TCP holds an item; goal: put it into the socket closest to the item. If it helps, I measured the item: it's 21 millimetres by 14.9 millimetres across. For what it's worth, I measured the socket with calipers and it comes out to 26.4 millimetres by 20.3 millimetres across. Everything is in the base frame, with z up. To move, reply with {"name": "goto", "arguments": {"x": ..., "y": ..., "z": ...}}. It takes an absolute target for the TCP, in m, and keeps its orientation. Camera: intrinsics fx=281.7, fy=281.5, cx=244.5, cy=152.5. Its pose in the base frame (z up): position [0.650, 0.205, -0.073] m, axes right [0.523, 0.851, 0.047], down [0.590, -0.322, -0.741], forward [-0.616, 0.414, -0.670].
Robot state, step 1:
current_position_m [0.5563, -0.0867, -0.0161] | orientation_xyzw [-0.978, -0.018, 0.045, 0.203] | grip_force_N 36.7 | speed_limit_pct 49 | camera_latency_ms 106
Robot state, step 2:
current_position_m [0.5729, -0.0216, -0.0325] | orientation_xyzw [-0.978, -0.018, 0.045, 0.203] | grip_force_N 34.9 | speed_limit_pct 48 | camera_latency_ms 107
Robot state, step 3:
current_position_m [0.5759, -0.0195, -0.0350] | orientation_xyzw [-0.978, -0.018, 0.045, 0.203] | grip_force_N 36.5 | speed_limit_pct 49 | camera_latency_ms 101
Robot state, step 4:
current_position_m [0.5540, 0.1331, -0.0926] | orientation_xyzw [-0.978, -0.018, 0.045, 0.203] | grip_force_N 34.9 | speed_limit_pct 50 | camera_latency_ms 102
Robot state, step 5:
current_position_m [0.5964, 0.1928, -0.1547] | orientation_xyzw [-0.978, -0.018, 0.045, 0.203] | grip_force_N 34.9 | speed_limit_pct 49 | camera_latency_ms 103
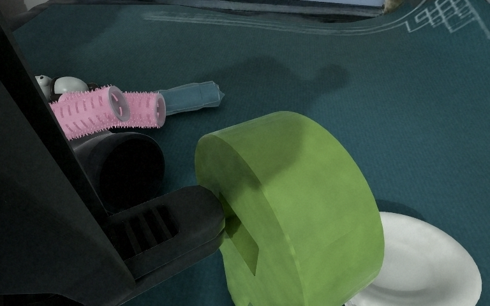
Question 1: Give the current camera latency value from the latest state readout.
103 ms
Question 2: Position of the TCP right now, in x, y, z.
[0.5964, 0.1928, -0.1547]
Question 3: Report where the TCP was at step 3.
[0.5759, -0.0195, -0.0350]
